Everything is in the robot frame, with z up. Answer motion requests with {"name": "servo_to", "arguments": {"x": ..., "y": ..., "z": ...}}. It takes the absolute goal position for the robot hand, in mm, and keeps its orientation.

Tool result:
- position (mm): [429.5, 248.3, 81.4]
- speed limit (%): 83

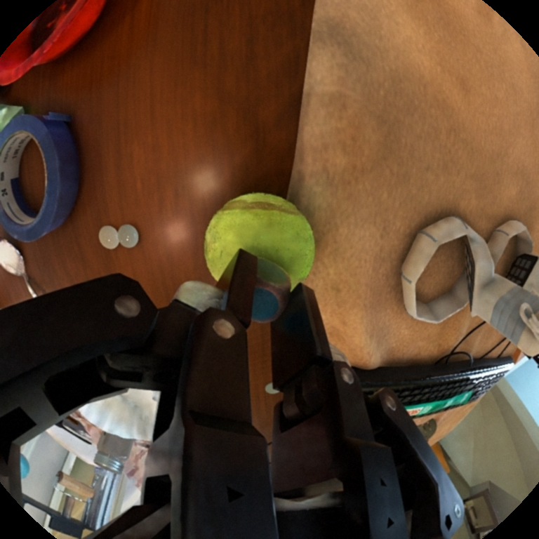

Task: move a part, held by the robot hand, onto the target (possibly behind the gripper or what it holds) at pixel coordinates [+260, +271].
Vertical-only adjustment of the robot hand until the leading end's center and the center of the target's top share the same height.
{"name": "servo_to", "arguments": {"x": 429.5, "y": 248.3, "z": 76.2}}

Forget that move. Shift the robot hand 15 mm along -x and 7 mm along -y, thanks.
{"name": "servo_to", "arguments": {"x": 414.5, "y": 241.3, "z": 81.4}}
